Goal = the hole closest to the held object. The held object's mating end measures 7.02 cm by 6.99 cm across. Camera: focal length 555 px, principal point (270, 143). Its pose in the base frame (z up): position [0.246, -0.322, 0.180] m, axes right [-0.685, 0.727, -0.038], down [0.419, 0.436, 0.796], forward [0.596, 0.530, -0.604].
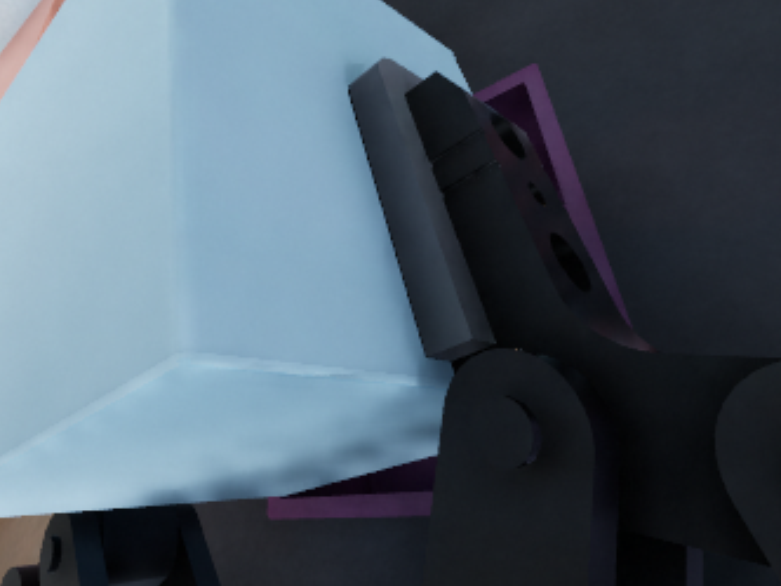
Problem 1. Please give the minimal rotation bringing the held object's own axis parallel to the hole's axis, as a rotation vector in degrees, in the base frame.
[7, 0, -3]

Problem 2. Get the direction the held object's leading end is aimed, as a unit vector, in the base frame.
[-0.05, 0.99, -0.12]

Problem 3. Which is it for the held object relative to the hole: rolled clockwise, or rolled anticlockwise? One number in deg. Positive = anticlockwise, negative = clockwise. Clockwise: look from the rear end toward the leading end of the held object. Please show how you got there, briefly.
Across its leading end, its midline runs from (337, 138) to (420, 460)
Matched to the hole, that would run from (349, 130) to (401, 463)
So it's rolled about 7° anticlockwise
Answer: 7

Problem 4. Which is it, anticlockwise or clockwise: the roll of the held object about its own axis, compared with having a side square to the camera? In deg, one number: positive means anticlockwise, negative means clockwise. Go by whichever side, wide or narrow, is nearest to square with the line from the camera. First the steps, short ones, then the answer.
Across its leading end, its midline runs from (337, 138) to (420, 460)
Square to the camera, that would run from (409, 111) to (329, 444)
So it's rolled about 36° anticlockwise
Answer: 36

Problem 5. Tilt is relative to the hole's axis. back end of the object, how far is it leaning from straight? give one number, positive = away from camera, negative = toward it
-2°

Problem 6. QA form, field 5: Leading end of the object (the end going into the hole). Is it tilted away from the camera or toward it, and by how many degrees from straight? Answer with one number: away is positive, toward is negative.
2°

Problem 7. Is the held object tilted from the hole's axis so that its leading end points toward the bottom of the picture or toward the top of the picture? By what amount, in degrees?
7° up

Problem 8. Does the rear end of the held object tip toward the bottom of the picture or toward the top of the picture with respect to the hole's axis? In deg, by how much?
7° down

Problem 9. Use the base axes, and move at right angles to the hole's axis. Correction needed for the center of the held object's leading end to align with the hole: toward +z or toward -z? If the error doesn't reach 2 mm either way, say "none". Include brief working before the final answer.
Move toward the bottom of the picture ≈ 0.7 mm, along [0.60, 0.00, 0.80]
Move further from the camera ≈ 0.3 mm, along [0.80, 0.00, -0.60]
z: 0.7 × 0.8 + 0.3 × -0.6 = 0.4 mm
Answer: none

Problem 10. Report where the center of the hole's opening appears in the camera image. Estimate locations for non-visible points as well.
(402, 289)

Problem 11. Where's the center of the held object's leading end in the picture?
(371, 269)

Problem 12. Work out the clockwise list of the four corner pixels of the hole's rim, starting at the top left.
(286, 202), (525, 80), (656, 479), (278, 498)

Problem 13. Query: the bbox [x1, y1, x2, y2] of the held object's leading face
[249, 49, 624, 496]

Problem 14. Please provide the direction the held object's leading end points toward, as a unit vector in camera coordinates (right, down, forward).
[0.76, 0.31, 0.57]

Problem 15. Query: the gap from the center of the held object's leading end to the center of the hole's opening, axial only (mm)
11.7

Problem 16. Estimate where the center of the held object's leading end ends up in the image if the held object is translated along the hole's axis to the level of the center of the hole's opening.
(405, 286)

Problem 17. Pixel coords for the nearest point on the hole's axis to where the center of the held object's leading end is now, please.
(369, 272)
